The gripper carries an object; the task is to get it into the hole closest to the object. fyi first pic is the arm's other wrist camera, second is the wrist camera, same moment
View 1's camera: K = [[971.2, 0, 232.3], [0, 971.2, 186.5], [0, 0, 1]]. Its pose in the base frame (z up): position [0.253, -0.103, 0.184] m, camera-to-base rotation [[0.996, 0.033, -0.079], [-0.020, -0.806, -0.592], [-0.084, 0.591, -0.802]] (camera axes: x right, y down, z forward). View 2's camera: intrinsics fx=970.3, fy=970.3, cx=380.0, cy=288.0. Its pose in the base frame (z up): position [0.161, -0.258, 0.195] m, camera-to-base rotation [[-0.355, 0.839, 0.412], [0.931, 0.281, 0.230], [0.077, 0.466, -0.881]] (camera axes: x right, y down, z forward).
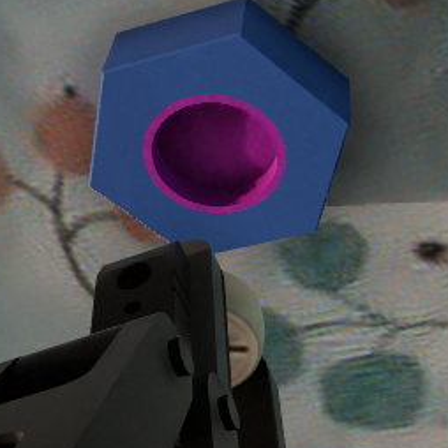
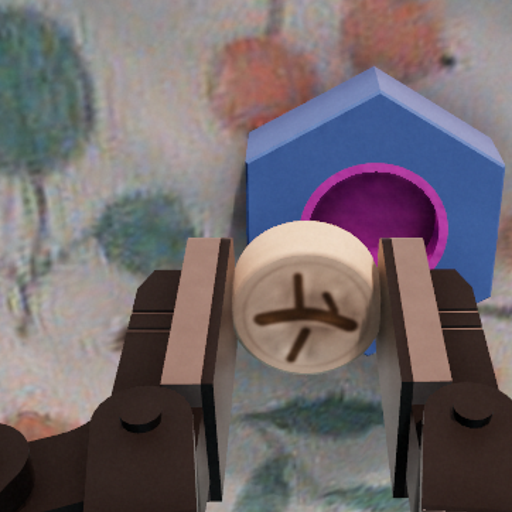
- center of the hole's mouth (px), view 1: (214, 156)
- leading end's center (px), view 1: (197, 313)
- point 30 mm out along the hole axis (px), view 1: (198, 249)
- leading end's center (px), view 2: (306, 282)
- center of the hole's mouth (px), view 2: (373, 233)
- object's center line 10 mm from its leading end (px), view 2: (306, 316)
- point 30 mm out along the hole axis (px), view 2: (386, 305)
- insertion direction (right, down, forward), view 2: [-0.08, -0.47, 0.88]
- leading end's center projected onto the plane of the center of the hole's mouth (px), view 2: (305, 209)
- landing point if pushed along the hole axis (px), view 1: (214, 212)
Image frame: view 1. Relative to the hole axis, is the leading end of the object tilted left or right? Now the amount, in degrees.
left, 4.3 degrees
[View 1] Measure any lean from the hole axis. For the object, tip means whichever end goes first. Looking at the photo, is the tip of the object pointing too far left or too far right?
It's pointing too far left.
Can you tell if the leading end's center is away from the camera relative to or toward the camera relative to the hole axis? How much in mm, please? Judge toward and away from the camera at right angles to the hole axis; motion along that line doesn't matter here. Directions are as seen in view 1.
away, 15 mm
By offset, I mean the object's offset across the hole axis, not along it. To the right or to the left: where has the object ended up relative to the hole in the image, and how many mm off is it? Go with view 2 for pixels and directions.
To the left, 13 mm
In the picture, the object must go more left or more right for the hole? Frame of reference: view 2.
More right
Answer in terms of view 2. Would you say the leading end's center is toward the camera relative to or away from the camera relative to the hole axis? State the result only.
toward
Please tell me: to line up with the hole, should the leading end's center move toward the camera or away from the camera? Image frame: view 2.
away
